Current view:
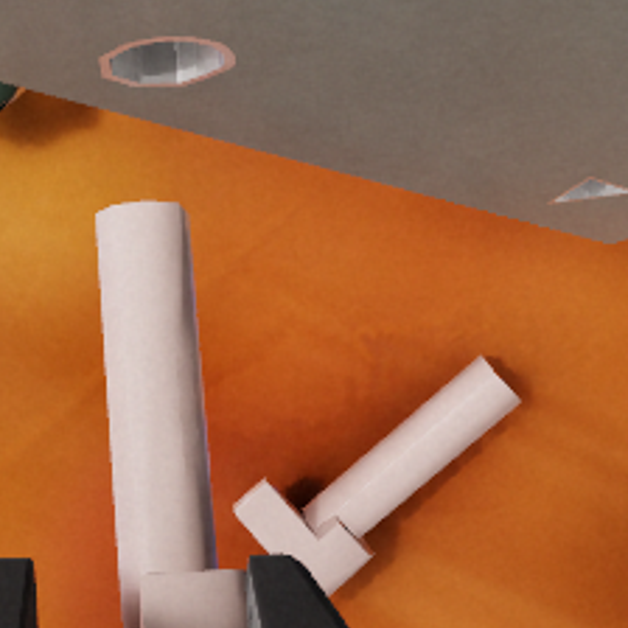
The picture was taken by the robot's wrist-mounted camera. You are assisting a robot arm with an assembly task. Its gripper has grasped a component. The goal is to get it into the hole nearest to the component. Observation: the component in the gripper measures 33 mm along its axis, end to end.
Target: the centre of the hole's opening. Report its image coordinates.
(166, 63)
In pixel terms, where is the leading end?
(141, 214)
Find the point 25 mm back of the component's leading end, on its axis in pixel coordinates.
(168, 602)
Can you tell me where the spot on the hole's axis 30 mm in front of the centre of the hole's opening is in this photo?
(197, 519)
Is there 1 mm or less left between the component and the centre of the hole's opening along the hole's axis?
No
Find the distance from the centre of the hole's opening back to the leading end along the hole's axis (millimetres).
10 mm
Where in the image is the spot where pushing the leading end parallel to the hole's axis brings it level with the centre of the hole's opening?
(133, 83)
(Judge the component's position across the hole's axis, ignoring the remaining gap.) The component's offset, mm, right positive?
-2 mm
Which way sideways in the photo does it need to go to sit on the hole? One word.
right
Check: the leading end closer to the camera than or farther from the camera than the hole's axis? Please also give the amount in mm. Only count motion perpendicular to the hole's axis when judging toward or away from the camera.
Farther, 4 mm
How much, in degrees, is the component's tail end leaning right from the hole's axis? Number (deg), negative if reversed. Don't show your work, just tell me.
1
